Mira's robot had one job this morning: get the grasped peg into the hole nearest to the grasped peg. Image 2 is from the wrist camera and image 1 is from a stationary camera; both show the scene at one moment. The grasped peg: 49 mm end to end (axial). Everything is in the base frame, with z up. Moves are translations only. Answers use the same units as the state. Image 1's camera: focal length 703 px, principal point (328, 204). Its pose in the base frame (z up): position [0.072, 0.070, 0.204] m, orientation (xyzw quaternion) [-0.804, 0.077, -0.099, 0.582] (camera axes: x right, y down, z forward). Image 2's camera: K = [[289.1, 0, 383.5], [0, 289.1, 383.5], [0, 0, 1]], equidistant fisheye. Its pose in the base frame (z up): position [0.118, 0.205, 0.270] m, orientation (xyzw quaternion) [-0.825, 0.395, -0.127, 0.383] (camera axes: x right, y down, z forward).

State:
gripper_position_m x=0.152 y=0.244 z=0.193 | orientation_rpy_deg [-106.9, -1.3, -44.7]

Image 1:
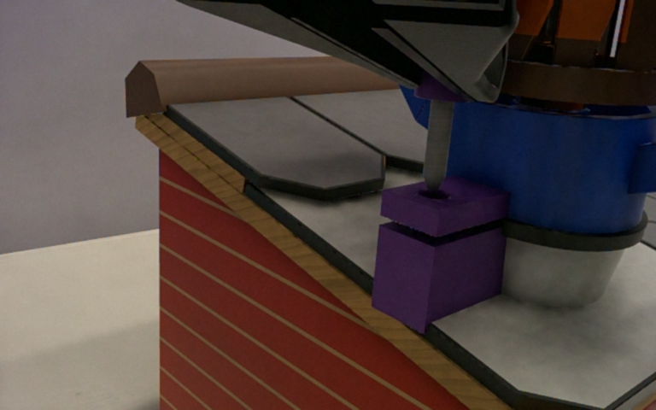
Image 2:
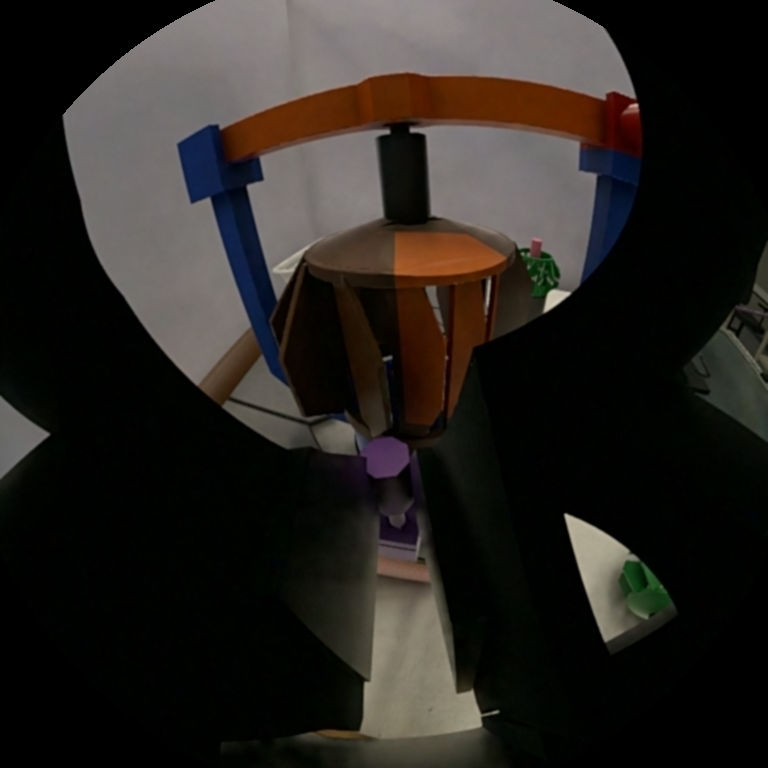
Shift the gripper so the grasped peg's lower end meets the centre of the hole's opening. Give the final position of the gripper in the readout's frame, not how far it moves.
x=0.153 y=0.246 z=0.191
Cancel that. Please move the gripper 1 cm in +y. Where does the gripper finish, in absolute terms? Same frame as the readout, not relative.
x=0.152 y=0.254 z=0.193
